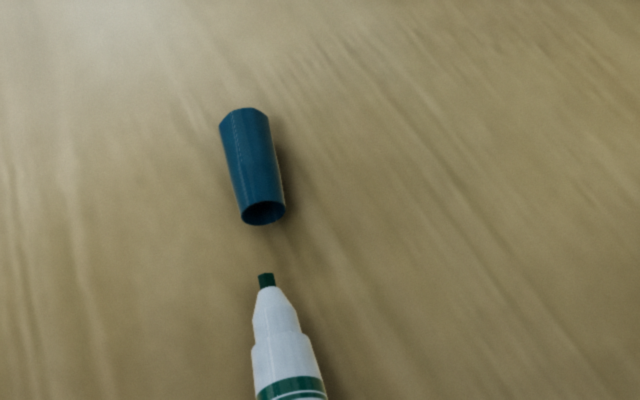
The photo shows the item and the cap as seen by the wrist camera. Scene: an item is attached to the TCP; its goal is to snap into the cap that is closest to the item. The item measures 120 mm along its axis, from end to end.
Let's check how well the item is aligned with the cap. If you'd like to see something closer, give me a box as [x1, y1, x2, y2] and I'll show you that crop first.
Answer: [130, 140, 360, 370]
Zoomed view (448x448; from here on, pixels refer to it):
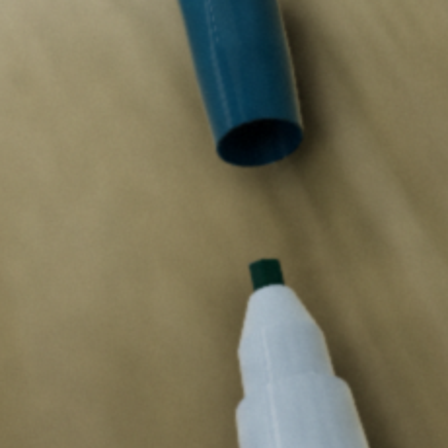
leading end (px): (260, 258)
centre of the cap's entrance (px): (260, 142)
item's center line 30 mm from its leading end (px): (298, 443)
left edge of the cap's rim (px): (219, 151)
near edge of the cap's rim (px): (255, 120)
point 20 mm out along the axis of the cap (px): (285, 255)
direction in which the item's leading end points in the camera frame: [-0.23, -0.74, 0.63]
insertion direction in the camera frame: [-0.23, -0.81, 0.53]
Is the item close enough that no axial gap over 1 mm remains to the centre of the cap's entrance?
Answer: no
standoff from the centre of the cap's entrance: 19.4 mm
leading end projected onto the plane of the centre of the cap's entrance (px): (236, 148)
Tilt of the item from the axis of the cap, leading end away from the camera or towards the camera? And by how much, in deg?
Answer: away, 7°
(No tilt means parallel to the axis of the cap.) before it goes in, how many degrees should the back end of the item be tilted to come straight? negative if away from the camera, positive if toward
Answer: -7°
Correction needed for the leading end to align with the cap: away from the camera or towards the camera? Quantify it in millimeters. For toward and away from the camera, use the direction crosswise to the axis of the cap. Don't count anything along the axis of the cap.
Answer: towards, 0.2 mm
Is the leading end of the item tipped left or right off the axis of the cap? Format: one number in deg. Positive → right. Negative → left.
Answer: 0
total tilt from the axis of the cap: 7°
